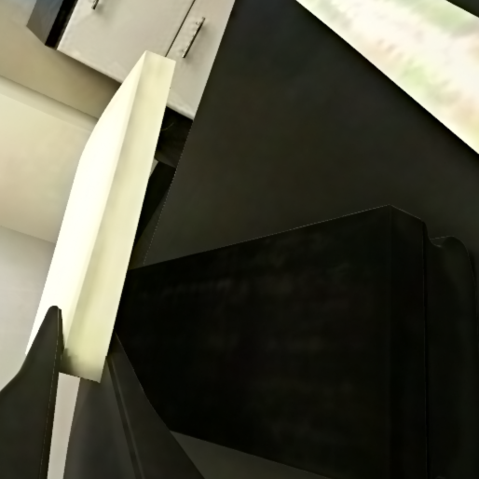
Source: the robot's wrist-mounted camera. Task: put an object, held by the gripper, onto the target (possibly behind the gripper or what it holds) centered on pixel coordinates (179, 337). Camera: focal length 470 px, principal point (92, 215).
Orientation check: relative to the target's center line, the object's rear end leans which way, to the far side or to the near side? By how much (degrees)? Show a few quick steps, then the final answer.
Leading end at (101, 238)
10 mm back along its center line: (70, 228)
If it were straight, that would be at (72, 228)
The difference has a component of 2.3 px to the far side
At about 1.11 px/mm, that's 2.3 / 1.11 = 2.1 mm
Its rear end leans asin(2.1 / 10) = 12° that way, so its leading end points to the near side
Final answer: Far side, 12°
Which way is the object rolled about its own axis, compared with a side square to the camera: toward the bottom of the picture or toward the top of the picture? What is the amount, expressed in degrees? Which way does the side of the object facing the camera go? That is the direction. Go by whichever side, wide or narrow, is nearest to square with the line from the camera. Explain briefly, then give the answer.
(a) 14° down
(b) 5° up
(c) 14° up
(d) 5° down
Across its leading end, its midline runs from (67, 368) to (131, 126)
Square to the camera, that would run from (63, 362) to (139, 116)
So it's rolled about 14° toward the top of the picture
Final answer: c
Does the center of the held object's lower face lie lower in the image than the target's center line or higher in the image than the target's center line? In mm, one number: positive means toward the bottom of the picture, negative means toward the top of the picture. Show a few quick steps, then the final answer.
Leading end at (101, 238), target at (179, 337)
Gap along the axis ≈ 29.7 mm
Pushed straight on, it lands at (182, 264)
Its miss has a component of 70.0 px toward the top of the picture
Scale that way ≈ 3.22 px/mm
Offset = 70.0 / 3.22 = 21.7 mm
Final answer: -21.7
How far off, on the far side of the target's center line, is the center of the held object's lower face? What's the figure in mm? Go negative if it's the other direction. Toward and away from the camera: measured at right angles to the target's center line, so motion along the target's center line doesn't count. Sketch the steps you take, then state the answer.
Leading end at (101, 238), target at (179, 337)
Gap along the axis ≈ 29.7 mm
Pushed straight on, it lands at (182, 264)
Its miss has a component of 16.7 px to the far side
Scale that way ≈ 1.82 px/mm
Offset = 16.7 / 1.82 = 9.2 mm
Final answer: 9.2
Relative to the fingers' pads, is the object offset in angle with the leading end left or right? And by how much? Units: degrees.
Right, 90°
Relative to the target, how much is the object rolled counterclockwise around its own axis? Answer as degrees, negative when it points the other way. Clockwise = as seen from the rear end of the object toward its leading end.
-3
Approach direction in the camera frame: [0.88, 0.31, 0.35]
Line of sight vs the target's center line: 55°
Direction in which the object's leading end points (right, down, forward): [0.94, 0.30, 0.15]
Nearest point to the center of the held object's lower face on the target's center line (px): (92, 314)
